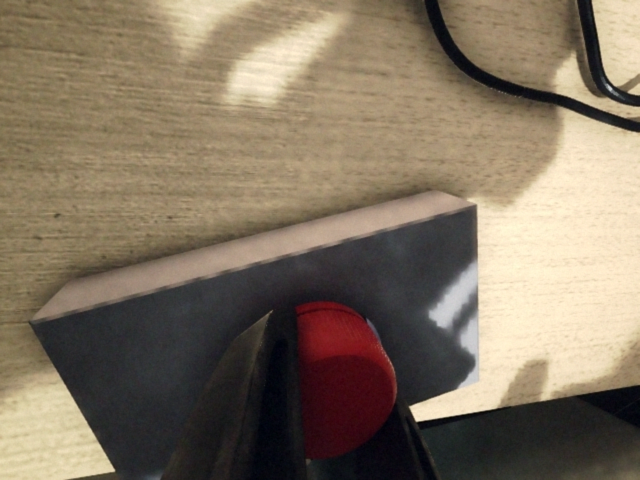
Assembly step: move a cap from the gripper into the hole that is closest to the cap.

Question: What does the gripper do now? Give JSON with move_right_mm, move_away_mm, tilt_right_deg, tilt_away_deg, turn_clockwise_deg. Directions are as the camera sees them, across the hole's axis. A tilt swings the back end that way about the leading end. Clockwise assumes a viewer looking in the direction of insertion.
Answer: {"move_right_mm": -0.1, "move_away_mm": 6.1, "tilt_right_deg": 0, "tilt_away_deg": 0, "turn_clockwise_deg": 0}
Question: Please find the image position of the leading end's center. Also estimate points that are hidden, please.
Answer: (314, 356)
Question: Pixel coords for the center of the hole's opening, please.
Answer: (317, 365)
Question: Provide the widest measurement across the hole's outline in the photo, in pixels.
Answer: 140
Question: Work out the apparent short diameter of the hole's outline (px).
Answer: 110
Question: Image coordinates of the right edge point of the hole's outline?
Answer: (380, 340)
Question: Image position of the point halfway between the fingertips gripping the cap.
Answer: (329, 358)
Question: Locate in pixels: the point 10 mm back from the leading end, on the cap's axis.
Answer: (324, 385)
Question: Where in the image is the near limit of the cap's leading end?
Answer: (296, 306)
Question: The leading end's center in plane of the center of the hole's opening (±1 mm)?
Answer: no
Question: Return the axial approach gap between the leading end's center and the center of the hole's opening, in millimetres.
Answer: 3.5
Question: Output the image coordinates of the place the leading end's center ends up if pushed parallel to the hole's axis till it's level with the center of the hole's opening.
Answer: (311, 348)
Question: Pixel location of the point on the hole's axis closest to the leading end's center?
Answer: (320, 375)
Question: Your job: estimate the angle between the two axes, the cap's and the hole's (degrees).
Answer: 0
